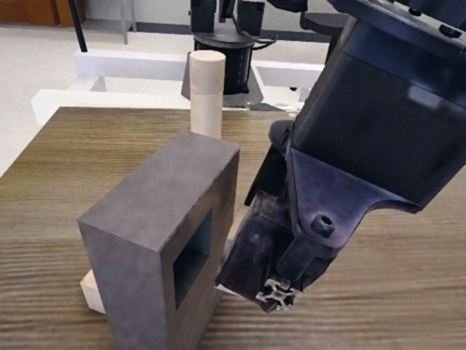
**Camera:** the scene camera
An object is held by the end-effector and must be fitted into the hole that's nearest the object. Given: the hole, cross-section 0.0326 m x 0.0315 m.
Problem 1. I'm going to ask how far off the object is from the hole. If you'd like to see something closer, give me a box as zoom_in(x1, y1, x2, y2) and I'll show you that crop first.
zoom_in(80, 100, 330, 350)
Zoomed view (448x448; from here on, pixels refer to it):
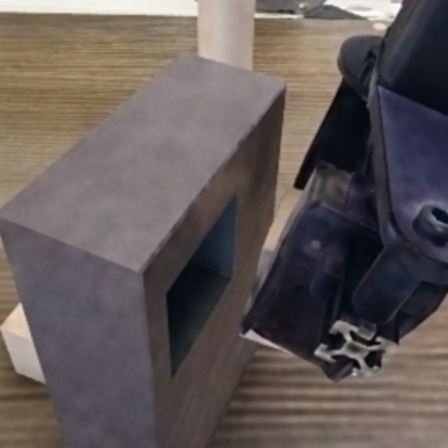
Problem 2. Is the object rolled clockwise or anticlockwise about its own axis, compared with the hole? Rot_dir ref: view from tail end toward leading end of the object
Clockwise
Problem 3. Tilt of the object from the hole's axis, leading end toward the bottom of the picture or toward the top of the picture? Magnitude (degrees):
2 deg down
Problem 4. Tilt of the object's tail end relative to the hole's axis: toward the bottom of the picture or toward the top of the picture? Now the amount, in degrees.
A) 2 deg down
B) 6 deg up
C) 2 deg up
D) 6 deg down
C
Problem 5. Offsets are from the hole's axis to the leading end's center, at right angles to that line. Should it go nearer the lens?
Yes
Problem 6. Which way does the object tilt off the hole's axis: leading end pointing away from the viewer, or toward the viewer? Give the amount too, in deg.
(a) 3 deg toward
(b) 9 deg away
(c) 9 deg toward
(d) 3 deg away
c
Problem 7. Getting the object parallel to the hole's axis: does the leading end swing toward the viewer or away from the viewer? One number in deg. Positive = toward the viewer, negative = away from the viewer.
-9
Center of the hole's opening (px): (204,284)
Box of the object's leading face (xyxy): [238, 183, 288, 336]
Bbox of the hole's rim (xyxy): [166, 192, 236, 380]
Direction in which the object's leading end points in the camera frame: [-0.95, -0.29, 0.11]
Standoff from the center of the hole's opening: 8.5 mm
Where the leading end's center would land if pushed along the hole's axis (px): (234,245)
